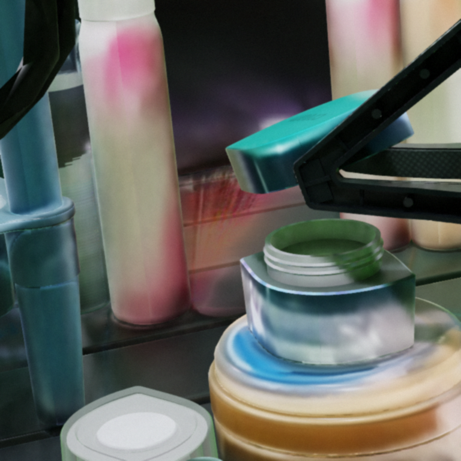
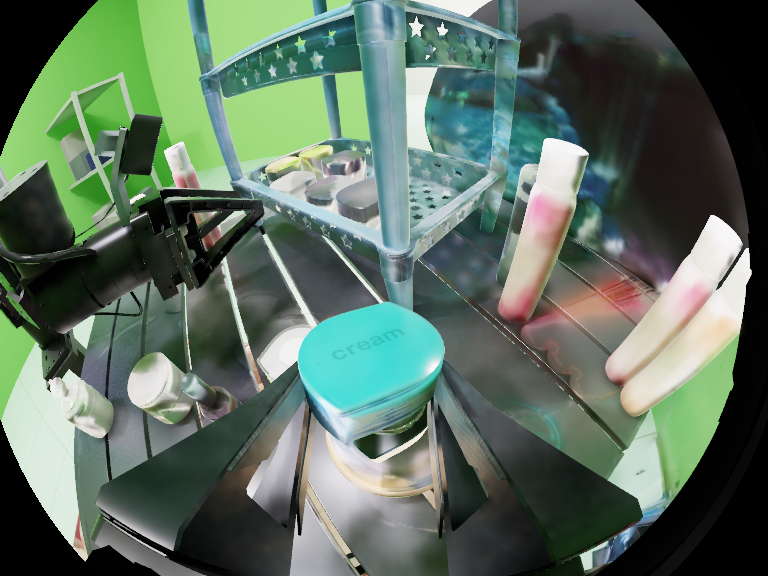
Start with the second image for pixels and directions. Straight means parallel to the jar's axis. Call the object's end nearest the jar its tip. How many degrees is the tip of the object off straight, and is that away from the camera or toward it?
18°, toward the camera

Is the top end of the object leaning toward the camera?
No

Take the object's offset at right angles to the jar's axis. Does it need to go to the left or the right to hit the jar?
right

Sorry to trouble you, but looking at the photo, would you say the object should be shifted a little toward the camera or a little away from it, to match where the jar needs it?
away

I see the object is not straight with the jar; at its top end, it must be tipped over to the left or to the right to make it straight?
It must be tipped to the left.

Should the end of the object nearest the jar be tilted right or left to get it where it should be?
right

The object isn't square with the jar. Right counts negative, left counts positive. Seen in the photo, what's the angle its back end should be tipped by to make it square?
7°
